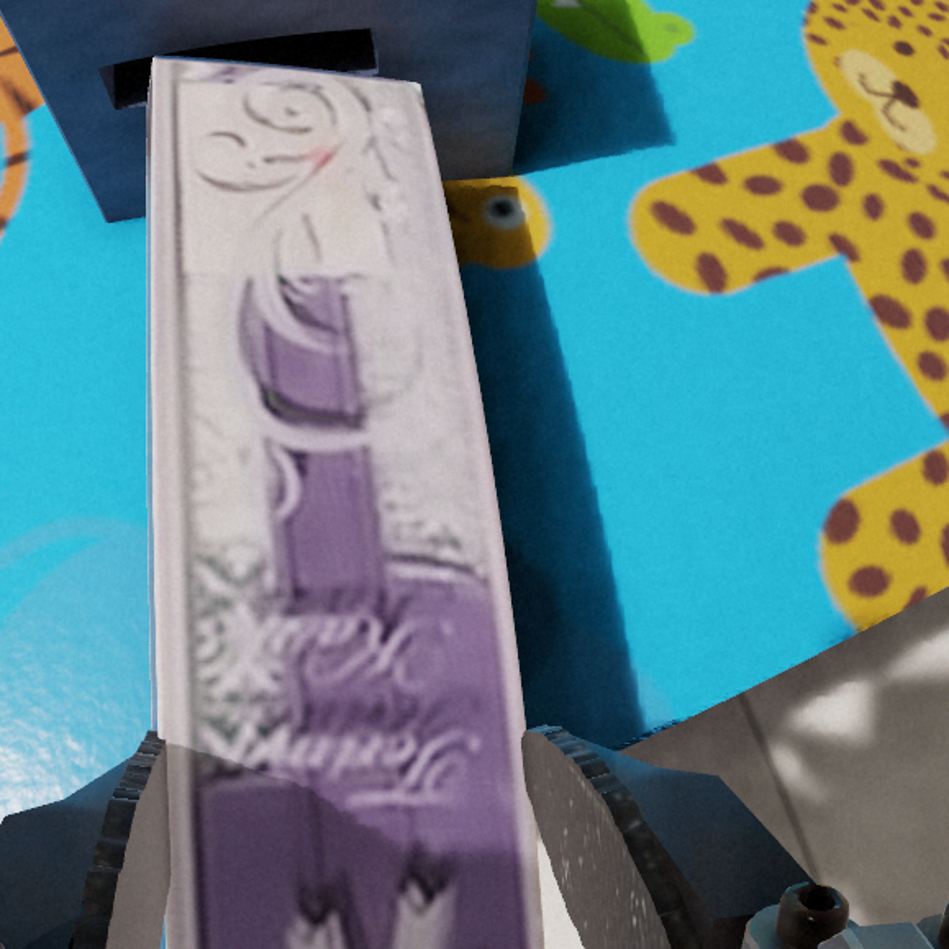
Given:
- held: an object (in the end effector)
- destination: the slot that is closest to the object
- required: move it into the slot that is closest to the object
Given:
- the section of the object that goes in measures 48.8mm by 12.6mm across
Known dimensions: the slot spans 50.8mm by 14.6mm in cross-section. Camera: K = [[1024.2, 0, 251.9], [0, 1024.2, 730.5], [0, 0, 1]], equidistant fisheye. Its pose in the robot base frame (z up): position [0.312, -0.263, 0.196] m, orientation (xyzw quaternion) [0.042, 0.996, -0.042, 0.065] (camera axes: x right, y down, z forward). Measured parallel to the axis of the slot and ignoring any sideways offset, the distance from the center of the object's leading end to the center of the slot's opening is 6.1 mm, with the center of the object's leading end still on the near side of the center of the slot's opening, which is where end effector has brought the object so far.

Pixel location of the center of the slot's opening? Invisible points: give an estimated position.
(240, 67)
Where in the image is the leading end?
(284, 87)
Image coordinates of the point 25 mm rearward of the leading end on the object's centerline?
(294, 181)
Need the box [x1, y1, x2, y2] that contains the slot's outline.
[96, 25, 378, 112]
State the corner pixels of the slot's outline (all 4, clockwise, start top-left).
(96, 66), (376, 25), (378, 75), (115, 112)
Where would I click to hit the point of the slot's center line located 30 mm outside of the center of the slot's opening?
(253, 191)
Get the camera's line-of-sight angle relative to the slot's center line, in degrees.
47.9
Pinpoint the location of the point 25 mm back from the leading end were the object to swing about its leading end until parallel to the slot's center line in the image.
(297, 192)
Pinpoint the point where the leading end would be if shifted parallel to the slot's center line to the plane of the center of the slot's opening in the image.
(281, 63)
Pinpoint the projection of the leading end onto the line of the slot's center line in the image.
(243, 90)
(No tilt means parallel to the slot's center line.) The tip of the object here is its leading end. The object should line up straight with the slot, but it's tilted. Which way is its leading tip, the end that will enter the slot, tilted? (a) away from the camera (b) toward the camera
a
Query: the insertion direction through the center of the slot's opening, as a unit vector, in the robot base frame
[0.00, -1.00, 0.00]
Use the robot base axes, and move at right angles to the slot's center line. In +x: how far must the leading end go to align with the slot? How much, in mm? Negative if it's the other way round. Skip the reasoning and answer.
7.5
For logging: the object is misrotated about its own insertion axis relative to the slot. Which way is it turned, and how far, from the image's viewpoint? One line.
clockwise 17.7 degrees
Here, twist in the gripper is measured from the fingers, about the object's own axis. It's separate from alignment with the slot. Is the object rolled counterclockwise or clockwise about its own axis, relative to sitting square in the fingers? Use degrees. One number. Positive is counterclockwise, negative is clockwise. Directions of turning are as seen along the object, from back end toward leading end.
-12.7
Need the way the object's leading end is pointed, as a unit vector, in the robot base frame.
[-0.01, -0.99, -0.13]
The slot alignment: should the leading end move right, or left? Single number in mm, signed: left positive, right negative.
7.5
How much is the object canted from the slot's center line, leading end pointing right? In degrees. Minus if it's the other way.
1.0
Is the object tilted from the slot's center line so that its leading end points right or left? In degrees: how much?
1.0 degrees right
